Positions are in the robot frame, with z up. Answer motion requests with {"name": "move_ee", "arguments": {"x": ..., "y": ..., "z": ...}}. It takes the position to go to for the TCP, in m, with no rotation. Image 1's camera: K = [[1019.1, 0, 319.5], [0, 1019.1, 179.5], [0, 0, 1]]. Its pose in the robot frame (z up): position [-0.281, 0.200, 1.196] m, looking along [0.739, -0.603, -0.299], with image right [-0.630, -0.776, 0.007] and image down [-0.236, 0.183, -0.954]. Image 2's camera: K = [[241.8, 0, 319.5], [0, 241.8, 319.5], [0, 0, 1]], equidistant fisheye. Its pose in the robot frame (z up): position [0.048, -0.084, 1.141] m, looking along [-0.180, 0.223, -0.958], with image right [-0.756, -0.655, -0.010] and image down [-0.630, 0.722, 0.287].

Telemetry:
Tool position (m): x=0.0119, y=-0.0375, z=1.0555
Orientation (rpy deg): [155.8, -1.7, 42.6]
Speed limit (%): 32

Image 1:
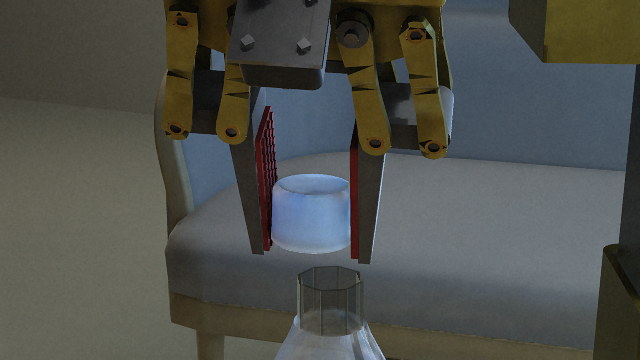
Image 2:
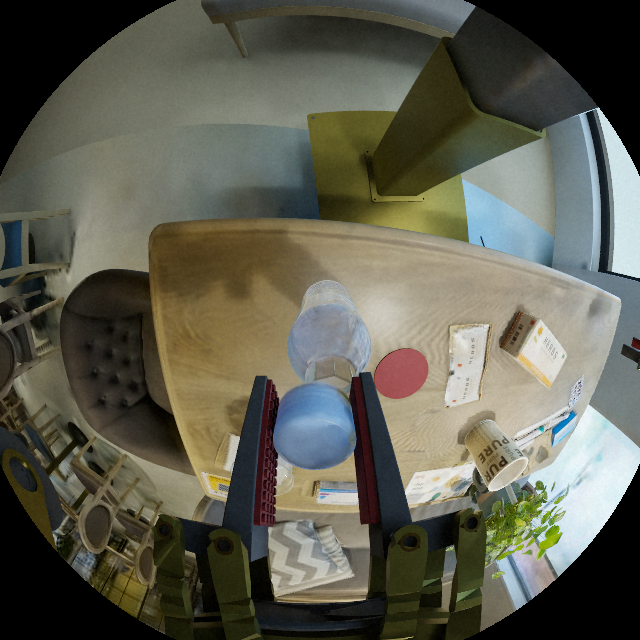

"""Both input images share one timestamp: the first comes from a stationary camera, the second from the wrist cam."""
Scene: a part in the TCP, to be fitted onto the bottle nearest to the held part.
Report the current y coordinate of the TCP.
-0.0375 m
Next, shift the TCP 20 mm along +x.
{"name": "move_ee", "arguments": {"x": 0.0319, "y": -0.0375, "z": 1.0555}}
